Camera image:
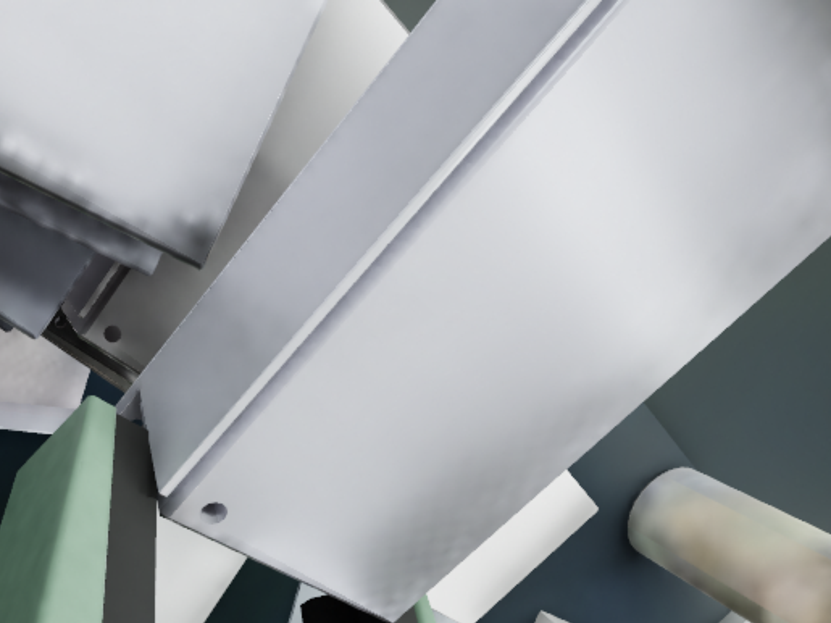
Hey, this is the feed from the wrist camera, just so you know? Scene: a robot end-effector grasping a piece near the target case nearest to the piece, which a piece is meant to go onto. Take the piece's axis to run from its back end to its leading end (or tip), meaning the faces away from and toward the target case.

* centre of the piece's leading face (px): (422, 260)
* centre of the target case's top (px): (282, 218)
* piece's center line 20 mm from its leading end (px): (474, 314)
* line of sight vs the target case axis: 23°
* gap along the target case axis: 0.0619 m
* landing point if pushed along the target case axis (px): (282, 217)
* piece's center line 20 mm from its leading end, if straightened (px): (496, 283)
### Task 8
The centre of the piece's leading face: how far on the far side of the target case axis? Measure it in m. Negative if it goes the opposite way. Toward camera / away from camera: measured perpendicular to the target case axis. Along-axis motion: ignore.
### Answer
-0.0002
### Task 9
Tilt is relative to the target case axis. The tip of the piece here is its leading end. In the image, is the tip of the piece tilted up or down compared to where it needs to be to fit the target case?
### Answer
up
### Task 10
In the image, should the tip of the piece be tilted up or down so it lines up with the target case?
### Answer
down
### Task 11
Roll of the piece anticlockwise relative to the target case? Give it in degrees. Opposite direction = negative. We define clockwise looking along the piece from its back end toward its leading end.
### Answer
2
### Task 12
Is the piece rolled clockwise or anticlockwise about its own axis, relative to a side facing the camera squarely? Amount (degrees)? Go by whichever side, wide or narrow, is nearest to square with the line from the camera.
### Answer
anticlockwise, 4°
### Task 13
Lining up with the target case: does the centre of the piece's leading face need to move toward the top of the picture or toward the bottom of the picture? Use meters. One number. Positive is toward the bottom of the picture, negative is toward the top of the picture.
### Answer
0.0003
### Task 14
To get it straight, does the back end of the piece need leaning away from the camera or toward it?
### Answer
Away from the camera
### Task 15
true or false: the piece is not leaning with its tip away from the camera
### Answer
false
